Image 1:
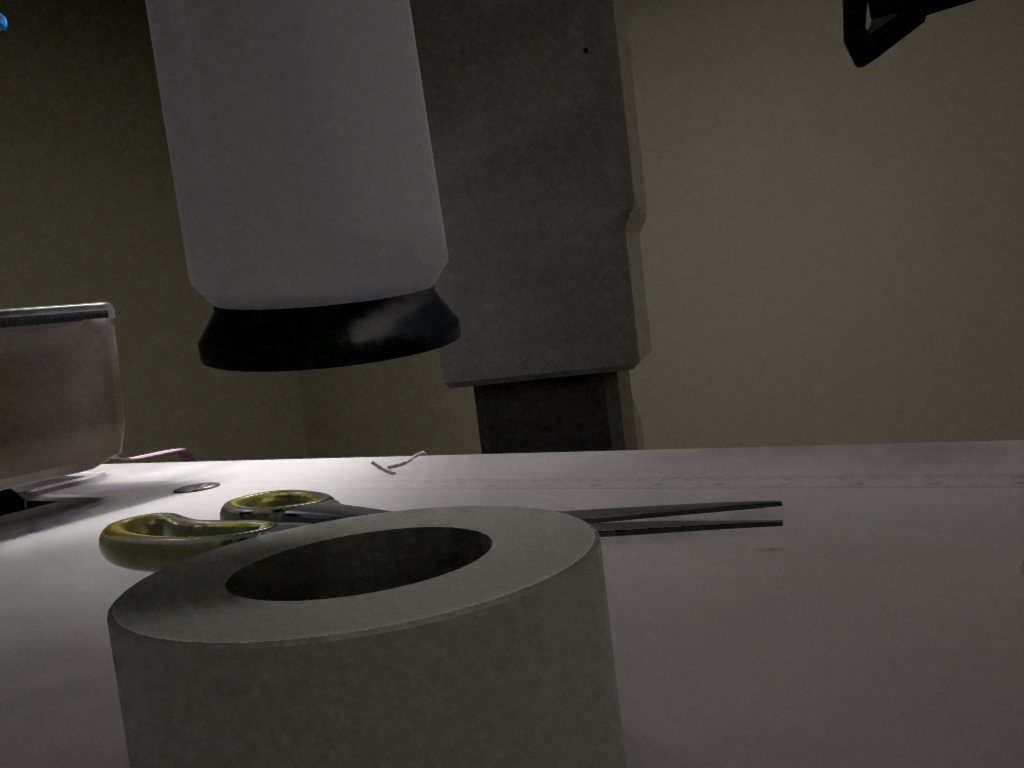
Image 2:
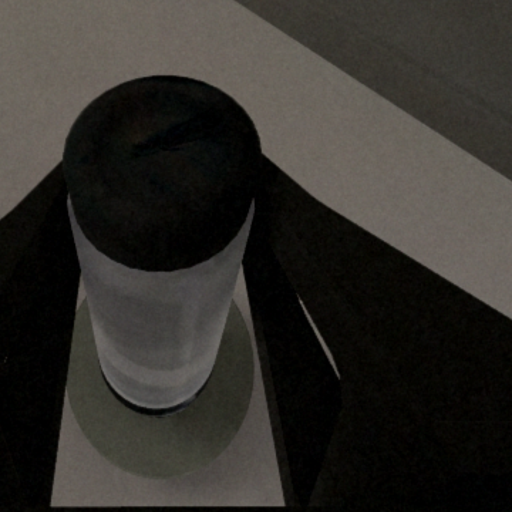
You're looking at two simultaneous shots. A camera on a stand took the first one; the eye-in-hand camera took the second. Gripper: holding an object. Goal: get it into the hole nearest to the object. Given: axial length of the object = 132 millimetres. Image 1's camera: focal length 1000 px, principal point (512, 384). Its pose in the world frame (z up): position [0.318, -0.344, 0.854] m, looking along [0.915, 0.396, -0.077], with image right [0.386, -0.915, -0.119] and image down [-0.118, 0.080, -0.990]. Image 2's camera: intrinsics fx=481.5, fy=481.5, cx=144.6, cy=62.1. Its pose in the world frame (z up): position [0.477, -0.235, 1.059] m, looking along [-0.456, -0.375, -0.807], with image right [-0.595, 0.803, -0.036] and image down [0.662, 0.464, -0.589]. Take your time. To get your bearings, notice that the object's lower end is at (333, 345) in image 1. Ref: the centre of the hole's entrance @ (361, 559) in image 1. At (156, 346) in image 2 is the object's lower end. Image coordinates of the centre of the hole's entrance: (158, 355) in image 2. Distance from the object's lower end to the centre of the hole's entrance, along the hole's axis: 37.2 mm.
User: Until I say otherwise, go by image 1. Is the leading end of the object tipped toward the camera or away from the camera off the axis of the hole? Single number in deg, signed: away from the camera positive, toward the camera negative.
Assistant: 8
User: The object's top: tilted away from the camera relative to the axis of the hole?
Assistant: No
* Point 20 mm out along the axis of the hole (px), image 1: (346, 445)
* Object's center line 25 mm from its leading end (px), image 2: (154, 326)
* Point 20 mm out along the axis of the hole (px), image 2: (157, 350)
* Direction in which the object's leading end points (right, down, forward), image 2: [0.05, 0.70, 0.72]
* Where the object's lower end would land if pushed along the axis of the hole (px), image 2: (158, 356)
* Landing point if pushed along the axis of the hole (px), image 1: (362, 559)
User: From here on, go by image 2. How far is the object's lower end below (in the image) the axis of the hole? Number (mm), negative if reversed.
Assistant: 0
